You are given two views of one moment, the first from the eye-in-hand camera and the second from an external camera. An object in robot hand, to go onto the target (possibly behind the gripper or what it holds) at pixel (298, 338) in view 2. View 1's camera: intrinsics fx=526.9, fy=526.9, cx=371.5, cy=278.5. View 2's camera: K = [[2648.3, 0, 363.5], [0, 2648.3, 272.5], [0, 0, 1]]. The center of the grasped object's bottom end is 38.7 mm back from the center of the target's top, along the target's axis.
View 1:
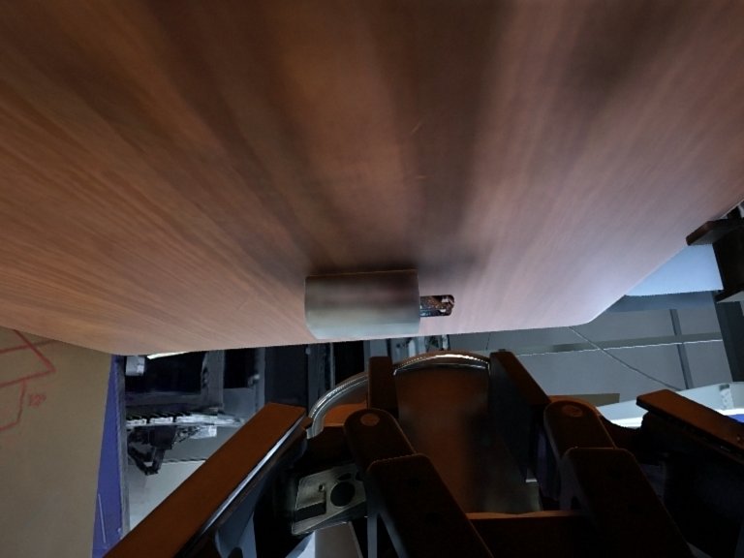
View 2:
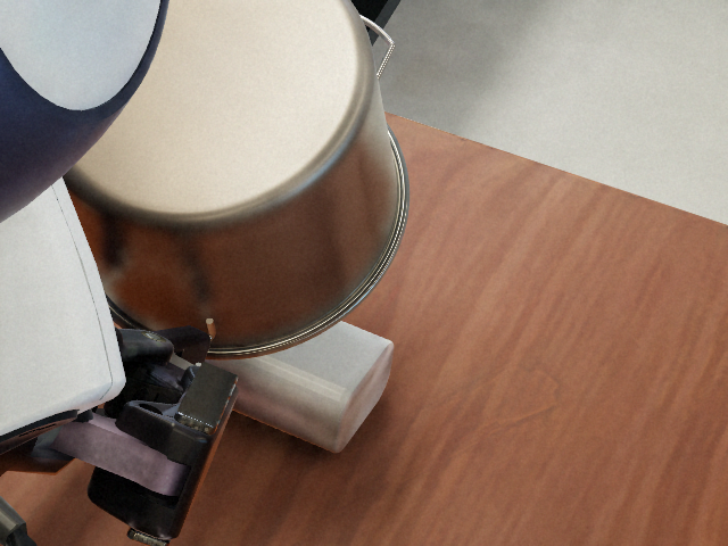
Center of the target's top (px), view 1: (365, 331)
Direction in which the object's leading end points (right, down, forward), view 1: [-0.06, -0.75, 0.66]
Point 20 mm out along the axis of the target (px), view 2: (305, 286)
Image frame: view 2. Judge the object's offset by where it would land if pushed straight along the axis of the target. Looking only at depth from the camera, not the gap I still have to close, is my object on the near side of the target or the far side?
It's on the far side.
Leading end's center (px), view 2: (240, 208)
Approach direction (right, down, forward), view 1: [-0.04, -0.96, 0.29]
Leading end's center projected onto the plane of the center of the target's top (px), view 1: (417, 328)
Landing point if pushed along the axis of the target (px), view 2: (227, 311)
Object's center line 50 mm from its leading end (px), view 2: (213, 113)
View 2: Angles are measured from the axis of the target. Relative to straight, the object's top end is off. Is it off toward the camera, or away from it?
toward
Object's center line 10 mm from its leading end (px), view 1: (427, 443)
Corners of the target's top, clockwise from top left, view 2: (249, 280), (393, 339), (349, 398), (201, 337)
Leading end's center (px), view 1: (424, 420)
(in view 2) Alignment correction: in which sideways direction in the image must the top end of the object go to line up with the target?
Right
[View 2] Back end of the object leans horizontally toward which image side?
Left
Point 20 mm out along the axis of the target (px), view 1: (367, 377)
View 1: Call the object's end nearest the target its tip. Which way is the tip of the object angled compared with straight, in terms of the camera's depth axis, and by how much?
Away from the camera, 24°
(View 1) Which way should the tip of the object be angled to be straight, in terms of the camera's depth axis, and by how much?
Toward the camera, 24°
